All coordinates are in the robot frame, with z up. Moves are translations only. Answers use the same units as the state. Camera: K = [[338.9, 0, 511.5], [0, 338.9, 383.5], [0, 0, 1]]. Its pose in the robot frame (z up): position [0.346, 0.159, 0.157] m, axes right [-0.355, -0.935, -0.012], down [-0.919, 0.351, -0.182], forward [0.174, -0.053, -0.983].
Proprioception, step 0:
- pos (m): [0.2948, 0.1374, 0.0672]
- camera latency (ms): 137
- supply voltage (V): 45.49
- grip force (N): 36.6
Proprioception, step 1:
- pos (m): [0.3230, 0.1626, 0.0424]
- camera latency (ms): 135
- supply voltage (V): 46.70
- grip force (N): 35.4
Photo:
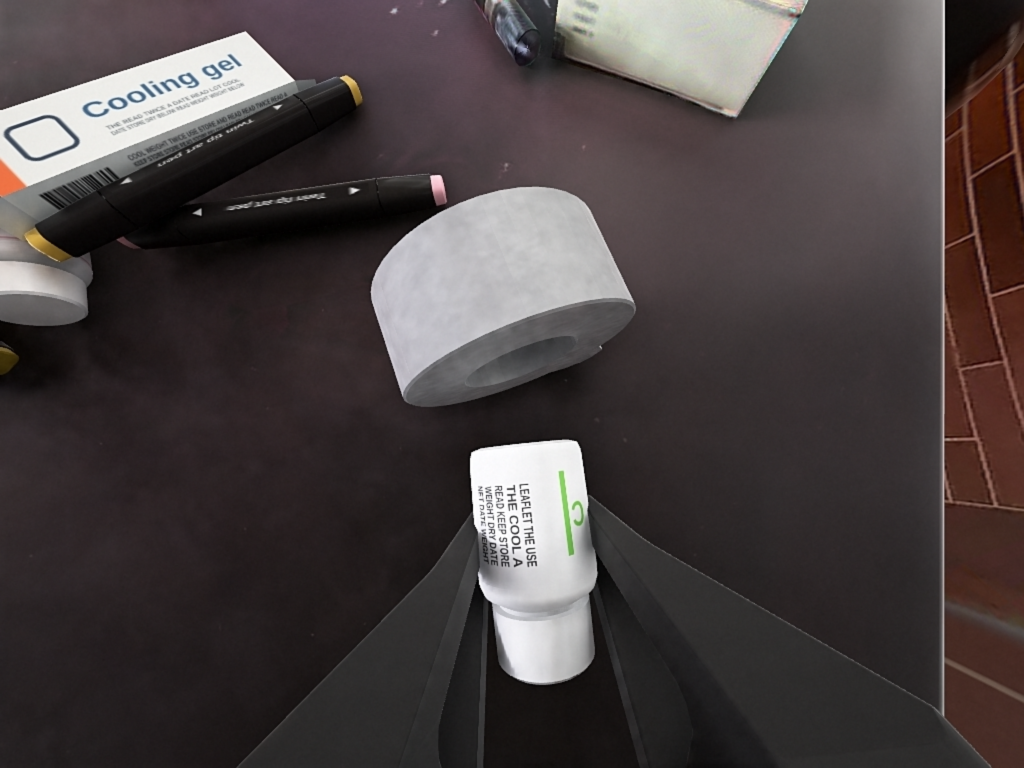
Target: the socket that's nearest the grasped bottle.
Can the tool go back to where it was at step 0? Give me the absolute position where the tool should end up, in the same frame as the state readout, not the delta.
[0.2948, 0.1374, 0.0672]
